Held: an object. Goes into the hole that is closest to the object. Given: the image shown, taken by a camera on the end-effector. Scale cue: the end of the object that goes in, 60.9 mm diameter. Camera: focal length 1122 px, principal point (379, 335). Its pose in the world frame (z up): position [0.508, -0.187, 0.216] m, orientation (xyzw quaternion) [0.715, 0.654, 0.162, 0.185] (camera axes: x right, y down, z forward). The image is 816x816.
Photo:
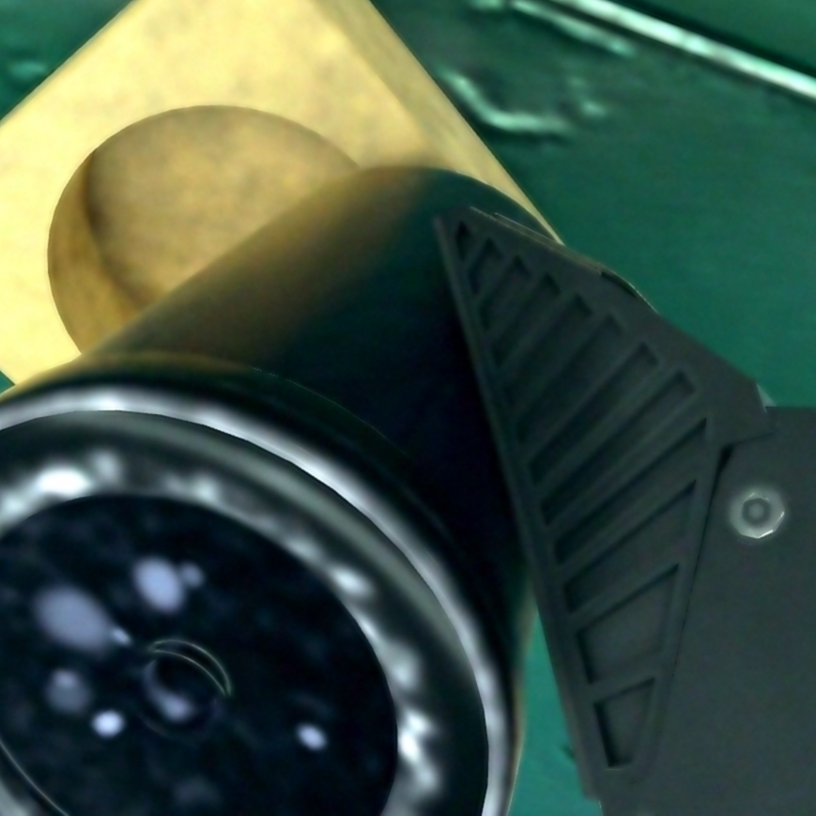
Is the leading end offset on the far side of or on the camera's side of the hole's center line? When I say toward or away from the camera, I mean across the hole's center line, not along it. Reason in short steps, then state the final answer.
Leading end at (412, 340), hole at (227, 279)
Gap along the axis ≈ 10.7 mm
Pushed straight in, it lands at (411, 312)
Its miss has a component of 8.6 px away from the camera
Scale that way ≈ 5.04 px/mm
Offset = 8.6 / 5.04 = 1.7 mm
Final answer: far side
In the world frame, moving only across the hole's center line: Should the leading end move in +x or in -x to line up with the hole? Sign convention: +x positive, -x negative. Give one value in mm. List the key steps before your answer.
Move right ≈ -33.1 mm, along [0.23, 0.97, 0.00]
Move away from the camera ≈ -1.7 mm, along [0.97, -0.23, 0.00]
x: -33.1 × 0.23 + -1.7 × 0.97 = -9.3 mm
Final answer: -9.3
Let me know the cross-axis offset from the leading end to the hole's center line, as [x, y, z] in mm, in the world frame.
[-9.1, -31.9, 0.0]
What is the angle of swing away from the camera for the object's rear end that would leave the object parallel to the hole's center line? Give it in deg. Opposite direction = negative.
6
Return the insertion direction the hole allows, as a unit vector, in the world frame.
[0.00, 0.00, -1.00]
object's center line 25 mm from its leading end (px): (374, 397)
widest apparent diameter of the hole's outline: 362 px
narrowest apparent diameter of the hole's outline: 320 px
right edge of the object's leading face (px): (590, 381)
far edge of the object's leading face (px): (383, 493)
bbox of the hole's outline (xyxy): [48, 104, 406, 429]
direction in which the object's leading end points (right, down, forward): [0.25, -0.34, 0.91]
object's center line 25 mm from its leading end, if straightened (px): (415, 420)
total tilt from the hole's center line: 16°
